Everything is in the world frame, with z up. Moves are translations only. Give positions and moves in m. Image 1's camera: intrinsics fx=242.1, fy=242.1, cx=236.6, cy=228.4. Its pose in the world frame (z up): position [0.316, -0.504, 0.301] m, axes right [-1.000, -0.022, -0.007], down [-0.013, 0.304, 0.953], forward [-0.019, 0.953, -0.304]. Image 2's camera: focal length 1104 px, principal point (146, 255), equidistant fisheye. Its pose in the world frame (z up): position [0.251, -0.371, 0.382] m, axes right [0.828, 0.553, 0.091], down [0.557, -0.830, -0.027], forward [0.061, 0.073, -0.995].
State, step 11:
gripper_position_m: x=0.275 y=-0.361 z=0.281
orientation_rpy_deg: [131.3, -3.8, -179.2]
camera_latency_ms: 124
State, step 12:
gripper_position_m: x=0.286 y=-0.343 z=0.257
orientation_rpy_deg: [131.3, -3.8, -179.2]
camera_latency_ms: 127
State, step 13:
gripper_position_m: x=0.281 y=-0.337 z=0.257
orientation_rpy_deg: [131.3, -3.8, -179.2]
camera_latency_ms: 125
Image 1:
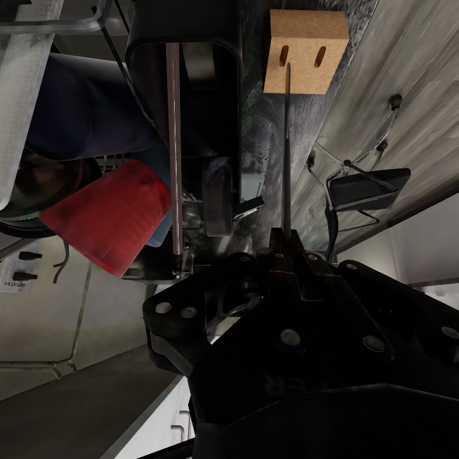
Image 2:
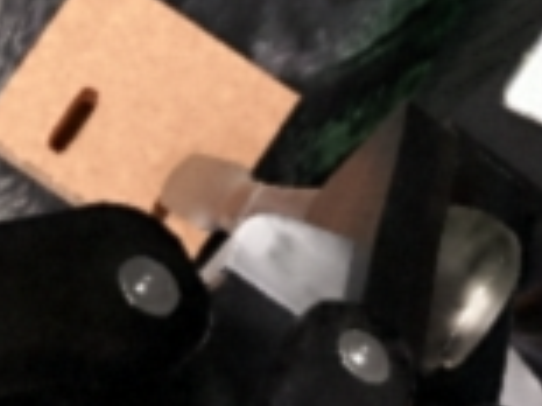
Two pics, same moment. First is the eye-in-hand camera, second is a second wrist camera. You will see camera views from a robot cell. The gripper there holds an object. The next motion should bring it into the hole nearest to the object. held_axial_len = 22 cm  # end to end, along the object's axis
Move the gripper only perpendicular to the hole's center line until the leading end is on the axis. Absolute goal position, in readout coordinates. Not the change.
x=0.285 y=-0.338 z=0.257
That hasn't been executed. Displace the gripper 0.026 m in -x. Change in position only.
x=-0.026 y=0.000 z=0.000
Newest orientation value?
[131.3, -3.8, -179.2]
